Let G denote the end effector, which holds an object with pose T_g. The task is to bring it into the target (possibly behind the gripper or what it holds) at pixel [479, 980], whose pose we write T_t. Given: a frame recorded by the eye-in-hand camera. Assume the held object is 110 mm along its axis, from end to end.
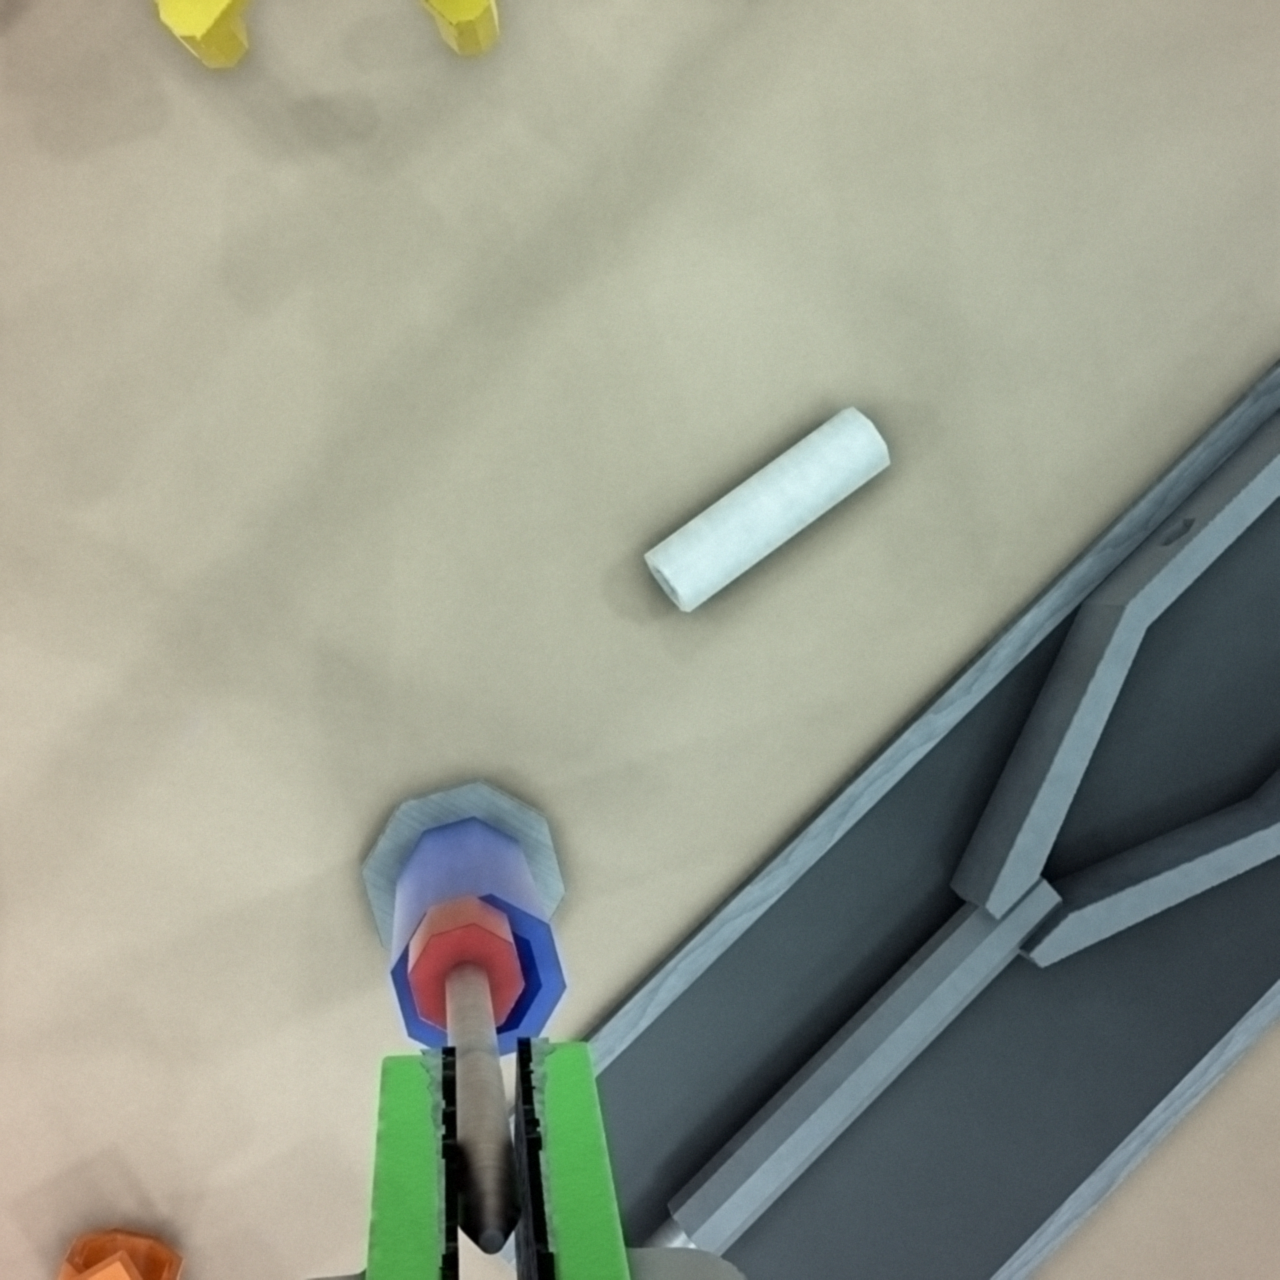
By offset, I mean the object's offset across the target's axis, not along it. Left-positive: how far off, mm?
2.1 mm
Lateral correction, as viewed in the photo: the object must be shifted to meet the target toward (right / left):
Right
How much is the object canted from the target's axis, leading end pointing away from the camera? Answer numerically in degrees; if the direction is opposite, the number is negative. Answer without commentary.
1
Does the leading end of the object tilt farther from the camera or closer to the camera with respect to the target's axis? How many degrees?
1 degree farther
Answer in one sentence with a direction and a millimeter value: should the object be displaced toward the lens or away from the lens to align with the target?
It should be displaced 6.7 mm away from the lens.
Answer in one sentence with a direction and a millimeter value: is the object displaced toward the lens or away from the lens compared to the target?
It is displaced 6.7 mm toward the lens.
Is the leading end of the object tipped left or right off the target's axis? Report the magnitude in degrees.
0 degrees
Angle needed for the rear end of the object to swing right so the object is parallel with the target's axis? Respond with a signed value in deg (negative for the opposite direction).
0
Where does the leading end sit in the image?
[463, 947]
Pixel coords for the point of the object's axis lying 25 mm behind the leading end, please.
[467, 988]
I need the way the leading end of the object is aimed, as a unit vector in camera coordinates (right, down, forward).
[-0.16, -0.04, 0.99]
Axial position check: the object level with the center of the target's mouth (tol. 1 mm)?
yes
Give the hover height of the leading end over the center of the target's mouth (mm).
0.3
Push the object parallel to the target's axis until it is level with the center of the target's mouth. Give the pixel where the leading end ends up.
[463, 946]
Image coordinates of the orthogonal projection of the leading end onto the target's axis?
[479, 981]
